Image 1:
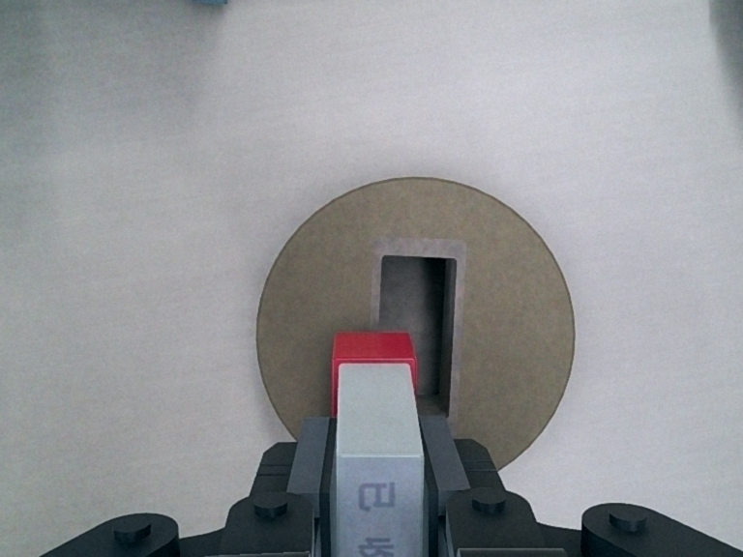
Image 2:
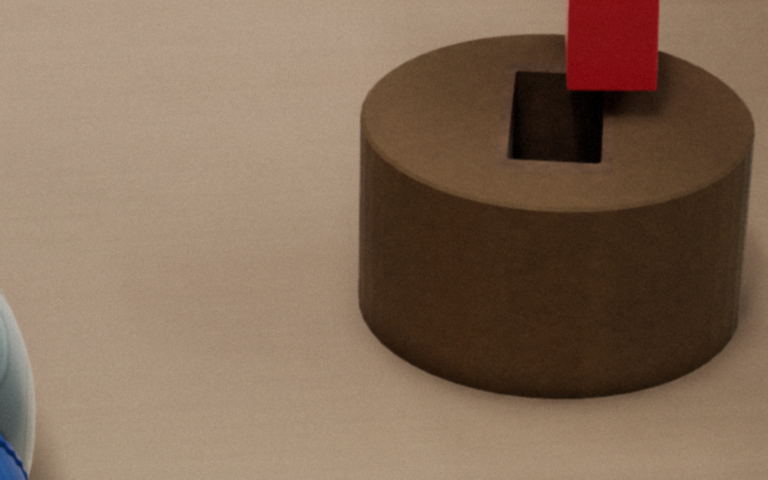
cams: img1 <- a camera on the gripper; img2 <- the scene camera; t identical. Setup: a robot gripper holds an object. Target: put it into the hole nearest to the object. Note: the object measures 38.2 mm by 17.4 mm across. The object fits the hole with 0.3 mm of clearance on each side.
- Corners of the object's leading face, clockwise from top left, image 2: (564, 32), (649, 32), (657, 91), (567, 90)

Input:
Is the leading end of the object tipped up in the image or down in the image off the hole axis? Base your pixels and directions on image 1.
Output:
Up

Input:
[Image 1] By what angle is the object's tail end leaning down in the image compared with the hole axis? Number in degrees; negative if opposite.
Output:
8

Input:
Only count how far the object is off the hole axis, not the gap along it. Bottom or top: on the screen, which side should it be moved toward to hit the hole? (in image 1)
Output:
top

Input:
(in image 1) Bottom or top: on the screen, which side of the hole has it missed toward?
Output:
bottom
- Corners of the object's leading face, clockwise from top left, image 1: (334, 331), (410, 332), (407, 486), (335, 486)
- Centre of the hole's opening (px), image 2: (557, 116)
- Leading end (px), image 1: (372, 410)
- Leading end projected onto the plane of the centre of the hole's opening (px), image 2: (608, 79)

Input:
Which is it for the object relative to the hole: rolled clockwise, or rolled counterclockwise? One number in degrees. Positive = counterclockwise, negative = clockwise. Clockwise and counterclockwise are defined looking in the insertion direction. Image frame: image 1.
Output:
2

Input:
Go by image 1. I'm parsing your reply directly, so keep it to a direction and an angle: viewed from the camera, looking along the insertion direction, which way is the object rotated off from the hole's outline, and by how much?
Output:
counterclockwise 2°
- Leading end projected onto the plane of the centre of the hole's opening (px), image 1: (372, 406)
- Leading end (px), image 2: (609, 61)
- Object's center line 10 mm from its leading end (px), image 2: (610, 13)
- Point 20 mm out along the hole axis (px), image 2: (561, 22)
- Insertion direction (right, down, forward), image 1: [0.01, -0.04, 1.00]

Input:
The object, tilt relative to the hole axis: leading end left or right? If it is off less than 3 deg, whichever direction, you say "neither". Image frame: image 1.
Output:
neither
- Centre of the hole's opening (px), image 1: (415, 337)
